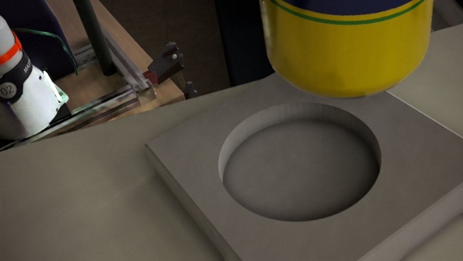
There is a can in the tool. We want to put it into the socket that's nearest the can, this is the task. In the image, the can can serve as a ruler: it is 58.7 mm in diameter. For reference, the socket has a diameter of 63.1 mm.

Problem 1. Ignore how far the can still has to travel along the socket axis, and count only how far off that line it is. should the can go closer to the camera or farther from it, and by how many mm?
closer to the camera, 24.1 mm
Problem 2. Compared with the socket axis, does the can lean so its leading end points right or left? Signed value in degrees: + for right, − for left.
1
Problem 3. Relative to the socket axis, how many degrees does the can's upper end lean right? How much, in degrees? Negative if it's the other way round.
-1
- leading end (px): (345, 58)
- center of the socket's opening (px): (297, 155)
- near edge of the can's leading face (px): (349, 101)
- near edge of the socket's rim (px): (297, 221)
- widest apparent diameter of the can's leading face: 138 px
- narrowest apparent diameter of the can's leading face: 78 px
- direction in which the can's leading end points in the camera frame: [0.16, 0.73, 0.66]
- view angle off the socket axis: 43°
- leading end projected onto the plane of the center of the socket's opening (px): (345, 111)
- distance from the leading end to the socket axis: 31.2 mm
